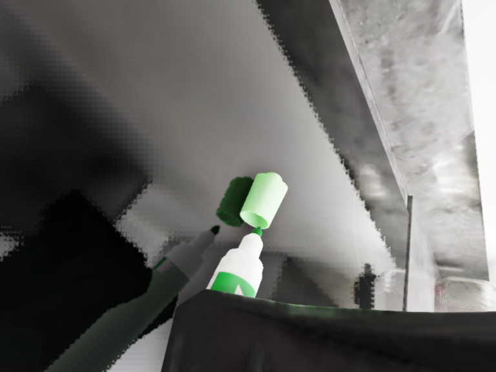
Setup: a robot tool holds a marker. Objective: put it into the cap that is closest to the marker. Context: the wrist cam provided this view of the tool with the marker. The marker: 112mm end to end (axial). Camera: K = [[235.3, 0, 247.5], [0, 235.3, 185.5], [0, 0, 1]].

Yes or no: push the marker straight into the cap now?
No. Tilt the marker's rear end 15.6° further from the camera, pivoting on its leading end. Move the marker 0.004 m to the left and 0.003 m further from the camera. Then push it straight in.
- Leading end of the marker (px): (259, 227)
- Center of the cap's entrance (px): (254, 220)
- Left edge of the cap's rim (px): (241, 213)
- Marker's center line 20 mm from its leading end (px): (243, 263)
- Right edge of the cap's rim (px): (267, 226)
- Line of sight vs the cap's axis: 65.5°
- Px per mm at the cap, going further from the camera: 0.9
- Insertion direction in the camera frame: [0.40, -0.76, 0.52]
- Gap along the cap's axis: 0.004 m
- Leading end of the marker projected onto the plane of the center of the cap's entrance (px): (262, 220)
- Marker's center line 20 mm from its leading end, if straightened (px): (241, 267)
